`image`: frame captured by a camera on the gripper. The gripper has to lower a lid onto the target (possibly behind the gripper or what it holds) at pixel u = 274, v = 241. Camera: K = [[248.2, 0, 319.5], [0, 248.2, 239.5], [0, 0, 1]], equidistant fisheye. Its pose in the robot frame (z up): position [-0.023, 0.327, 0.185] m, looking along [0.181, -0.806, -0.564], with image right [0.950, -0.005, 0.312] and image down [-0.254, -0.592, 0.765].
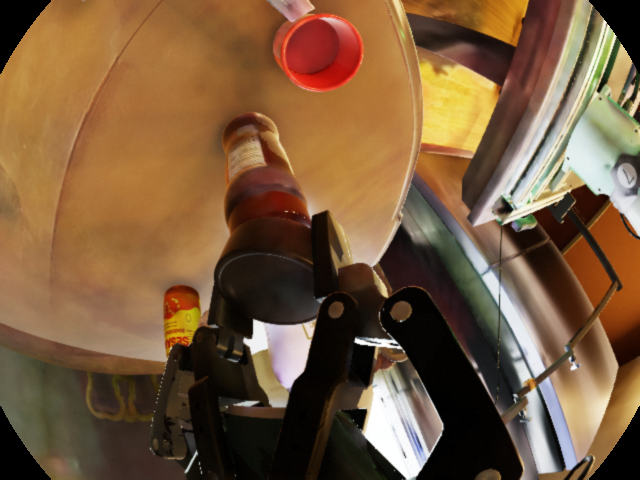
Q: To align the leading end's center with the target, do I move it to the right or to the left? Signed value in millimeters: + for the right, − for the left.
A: 0.1

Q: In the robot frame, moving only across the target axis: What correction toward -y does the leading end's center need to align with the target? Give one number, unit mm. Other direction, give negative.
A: 0.5

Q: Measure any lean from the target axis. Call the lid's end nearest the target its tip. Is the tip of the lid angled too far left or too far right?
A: Too far right

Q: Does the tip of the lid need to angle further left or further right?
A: Further left

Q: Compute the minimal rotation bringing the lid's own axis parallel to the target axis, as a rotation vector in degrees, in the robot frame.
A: [14, 21, 0]

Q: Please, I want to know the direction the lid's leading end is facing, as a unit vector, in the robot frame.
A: [0.35, -0.24, -0.91]

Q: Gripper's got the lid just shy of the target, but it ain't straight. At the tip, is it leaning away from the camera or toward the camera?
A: Away

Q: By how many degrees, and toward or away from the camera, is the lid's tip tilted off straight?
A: 15 degrees, away from the camera.

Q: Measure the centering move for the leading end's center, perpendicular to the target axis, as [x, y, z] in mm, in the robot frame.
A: [0.1, -0.5, 0.0]

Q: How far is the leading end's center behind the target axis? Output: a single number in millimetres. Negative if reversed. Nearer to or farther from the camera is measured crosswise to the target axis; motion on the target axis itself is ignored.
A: -0.5

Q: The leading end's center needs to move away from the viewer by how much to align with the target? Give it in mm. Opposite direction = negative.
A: 0.5
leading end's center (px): (279, 261)
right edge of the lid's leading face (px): (335, 260)
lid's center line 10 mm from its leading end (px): (275, 278)
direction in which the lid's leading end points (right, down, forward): [0.05, -0.64, 0.77]
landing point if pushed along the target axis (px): (274, 241)
